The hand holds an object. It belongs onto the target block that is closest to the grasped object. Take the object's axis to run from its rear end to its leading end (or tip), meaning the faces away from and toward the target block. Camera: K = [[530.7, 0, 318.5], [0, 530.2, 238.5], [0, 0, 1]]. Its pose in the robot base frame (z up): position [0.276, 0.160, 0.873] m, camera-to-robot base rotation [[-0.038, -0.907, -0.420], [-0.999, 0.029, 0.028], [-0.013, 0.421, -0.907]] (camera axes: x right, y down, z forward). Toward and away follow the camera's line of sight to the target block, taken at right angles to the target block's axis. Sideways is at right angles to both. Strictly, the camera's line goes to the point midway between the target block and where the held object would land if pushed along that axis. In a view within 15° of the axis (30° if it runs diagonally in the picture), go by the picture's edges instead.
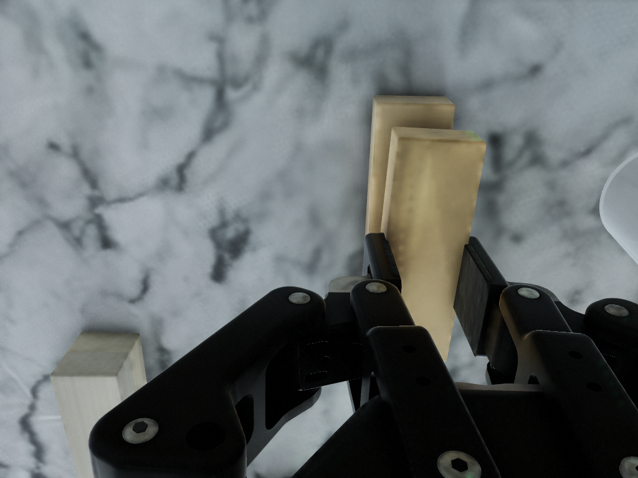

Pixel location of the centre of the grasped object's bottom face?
(417, 241)

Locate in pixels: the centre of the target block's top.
(406, 213)

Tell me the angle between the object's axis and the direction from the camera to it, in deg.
26 deg

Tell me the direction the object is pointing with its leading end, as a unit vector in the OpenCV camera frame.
[0.01, -0.41, 0.91]

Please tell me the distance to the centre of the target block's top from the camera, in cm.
18.6 cm

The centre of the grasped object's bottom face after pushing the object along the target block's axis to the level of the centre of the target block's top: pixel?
(412, 227)

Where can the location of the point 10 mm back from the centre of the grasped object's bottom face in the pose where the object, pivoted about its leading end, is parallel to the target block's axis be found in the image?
(421, 254)

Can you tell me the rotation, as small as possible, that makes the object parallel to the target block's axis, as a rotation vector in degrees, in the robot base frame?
[0, -1, 0]

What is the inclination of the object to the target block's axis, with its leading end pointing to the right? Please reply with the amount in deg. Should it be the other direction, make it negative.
-1

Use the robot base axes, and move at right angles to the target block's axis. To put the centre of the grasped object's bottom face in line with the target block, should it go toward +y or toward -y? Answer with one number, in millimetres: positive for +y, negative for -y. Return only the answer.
2.2

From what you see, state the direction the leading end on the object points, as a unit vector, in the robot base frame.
[-0.01, 0.01, -1.00]

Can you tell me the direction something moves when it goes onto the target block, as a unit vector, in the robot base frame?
[0.00, 0.00, -1.00]

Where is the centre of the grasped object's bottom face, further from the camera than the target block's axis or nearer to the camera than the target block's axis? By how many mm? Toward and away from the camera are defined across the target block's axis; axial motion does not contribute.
further, 5.7 mm

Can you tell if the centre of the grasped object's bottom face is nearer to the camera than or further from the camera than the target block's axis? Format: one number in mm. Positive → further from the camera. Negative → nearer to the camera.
5.7

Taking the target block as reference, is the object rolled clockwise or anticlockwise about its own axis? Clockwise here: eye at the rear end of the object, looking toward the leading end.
clockwise

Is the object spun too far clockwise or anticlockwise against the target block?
clockwise

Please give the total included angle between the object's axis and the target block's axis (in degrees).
1 deg
